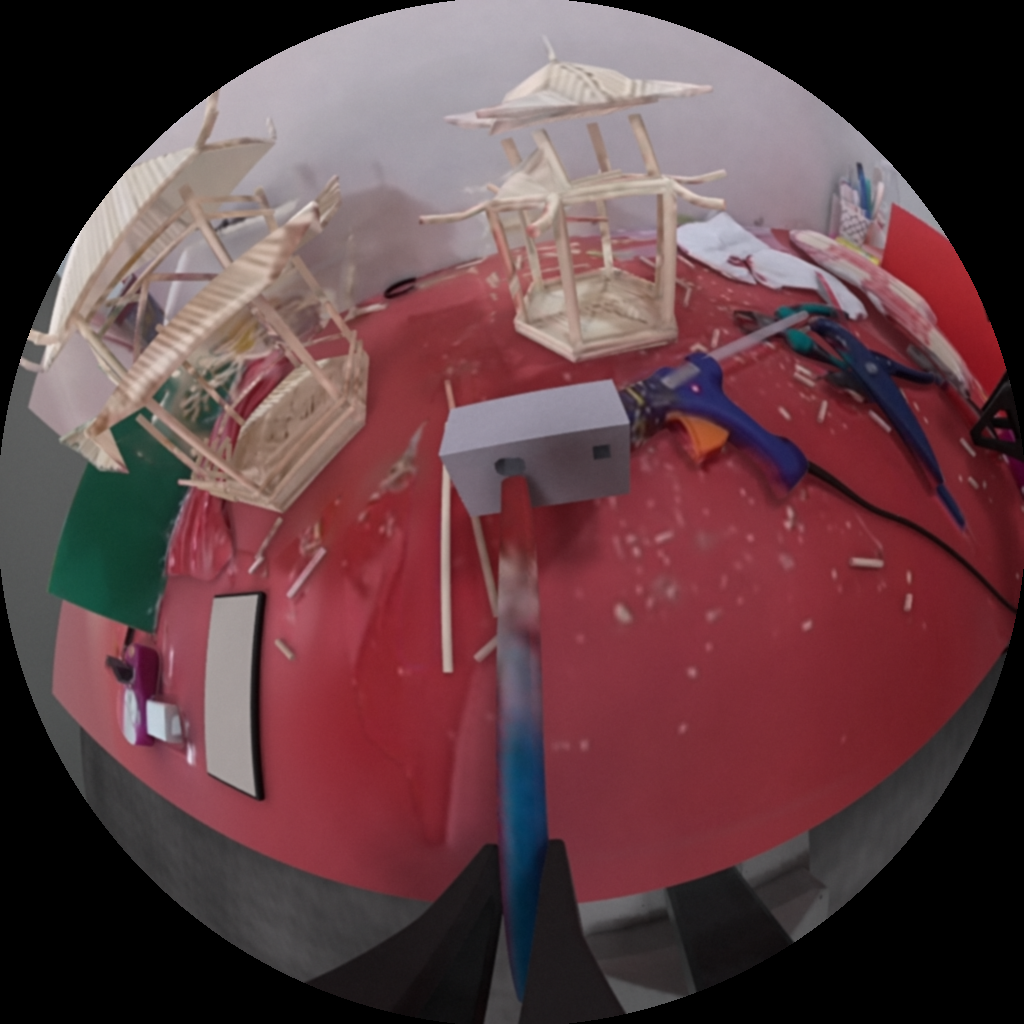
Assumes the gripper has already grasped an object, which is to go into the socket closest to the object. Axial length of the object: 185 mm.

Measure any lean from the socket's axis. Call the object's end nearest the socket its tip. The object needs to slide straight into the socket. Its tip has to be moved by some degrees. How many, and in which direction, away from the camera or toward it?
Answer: 5.5 degrees, away from the camera.

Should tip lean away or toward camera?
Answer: away

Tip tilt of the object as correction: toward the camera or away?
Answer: As correction, the tip should be tilted 5.5° away from the camera.

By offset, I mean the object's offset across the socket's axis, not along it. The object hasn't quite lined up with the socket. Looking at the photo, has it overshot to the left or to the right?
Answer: It has overshot to the right.

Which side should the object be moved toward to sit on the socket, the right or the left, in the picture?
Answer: left

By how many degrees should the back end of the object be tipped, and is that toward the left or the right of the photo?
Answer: 2.8°, toward the left.

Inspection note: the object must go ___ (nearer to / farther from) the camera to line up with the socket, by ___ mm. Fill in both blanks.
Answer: Nearer to, 4.5 mm

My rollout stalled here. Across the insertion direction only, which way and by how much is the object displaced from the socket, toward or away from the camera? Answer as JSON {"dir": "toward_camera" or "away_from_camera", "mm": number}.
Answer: {"dir": "away_from_camera", "mm": 4.5}
